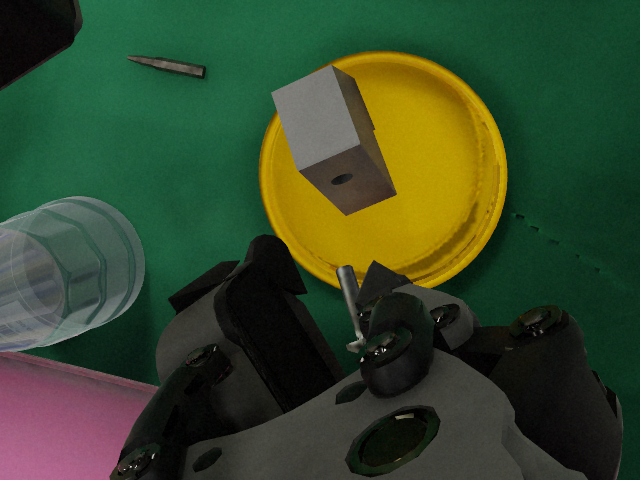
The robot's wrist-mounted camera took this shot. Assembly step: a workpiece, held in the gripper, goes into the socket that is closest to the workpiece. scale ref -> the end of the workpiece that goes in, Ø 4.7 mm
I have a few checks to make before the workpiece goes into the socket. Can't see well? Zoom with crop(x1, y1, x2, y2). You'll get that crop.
crop(220, 140, 420, 340)
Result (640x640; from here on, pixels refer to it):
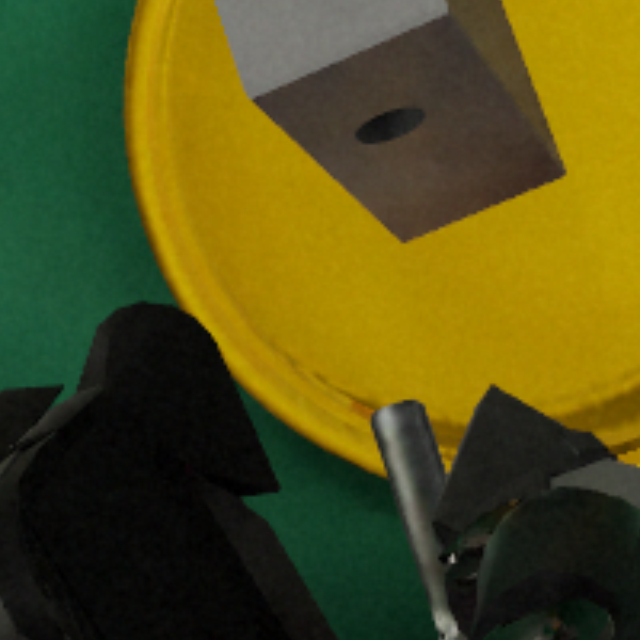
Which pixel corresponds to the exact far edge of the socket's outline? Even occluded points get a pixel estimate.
(394, 139)
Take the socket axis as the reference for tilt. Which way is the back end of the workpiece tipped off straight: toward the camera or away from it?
The back end is tipped away from the camera.
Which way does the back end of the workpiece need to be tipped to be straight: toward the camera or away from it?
The back end needs to be tipped toward the camera.
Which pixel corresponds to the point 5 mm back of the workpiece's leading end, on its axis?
(413, 463)
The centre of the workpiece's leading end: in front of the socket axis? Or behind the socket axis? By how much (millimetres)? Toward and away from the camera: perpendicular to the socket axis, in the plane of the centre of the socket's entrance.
Behind, 2 mm
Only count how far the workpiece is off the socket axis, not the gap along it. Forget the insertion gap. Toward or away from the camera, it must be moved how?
Toward the camera
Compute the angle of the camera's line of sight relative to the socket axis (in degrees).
67.7 degrees
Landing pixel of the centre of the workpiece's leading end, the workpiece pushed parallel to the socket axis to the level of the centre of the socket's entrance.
(311, 164)
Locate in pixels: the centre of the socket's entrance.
(390, 125)
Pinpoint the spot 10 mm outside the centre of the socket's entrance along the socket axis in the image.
(427, 229)
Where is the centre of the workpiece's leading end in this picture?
(394, 406)
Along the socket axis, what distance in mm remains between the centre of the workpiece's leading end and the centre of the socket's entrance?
23 mm
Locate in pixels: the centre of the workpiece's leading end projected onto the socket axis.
(477, 370)
